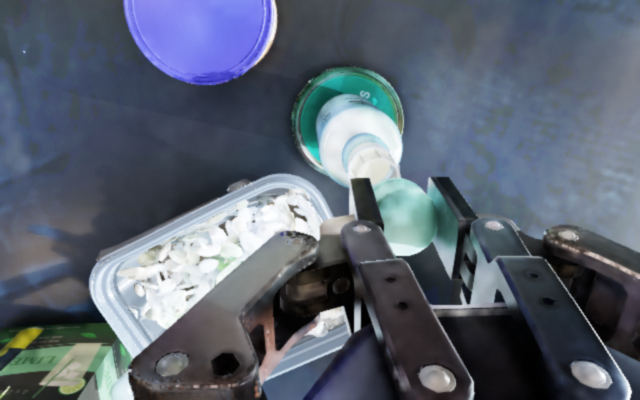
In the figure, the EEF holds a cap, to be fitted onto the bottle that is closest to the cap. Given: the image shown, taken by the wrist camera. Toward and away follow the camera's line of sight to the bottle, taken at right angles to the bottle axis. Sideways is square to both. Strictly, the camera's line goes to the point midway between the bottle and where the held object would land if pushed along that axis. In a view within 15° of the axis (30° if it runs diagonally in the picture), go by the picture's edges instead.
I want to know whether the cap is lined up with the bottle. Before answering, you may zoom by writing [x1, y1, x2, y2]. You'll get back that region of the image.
[340, 130, 480, 270]
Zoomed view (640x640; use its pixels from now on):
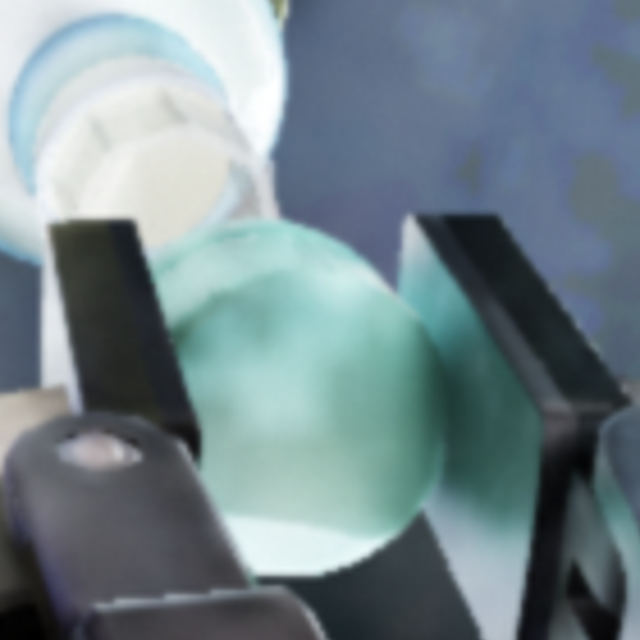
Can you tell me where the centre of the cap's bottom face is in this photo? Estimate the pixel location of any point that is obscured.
(246, 358)
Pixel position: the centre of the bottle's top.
(176, 230)
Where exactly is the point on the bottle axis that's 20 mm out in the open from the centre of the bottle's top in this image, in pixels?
(212, 293)
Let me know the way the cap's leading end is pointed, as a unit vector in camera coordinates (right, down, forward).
[-0.02, -0.24, 0.97]
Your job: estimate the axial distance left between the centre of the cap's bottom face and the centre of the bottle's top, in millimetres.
20 mm
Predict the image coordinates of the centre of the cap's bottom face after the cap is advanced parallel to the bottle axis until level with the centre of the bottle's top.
(207, 289)
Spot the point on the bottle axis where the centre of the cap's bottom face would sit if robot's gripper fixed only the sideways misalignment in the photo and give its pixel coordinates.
(212, 293)
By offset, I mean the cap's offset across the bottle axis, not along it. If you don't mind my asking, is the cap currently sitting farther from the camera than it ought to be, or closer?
farther
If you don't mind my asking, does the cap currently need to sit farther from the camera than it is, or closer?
closer
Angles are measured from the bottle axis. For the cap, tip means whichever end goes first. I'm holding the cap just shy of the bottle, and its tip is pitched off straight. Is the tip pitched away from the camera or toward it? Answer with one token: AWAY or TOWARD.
AWAY
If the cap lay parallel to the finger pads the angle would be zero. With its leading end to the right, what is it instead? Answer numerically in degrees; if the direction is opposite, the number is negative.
0
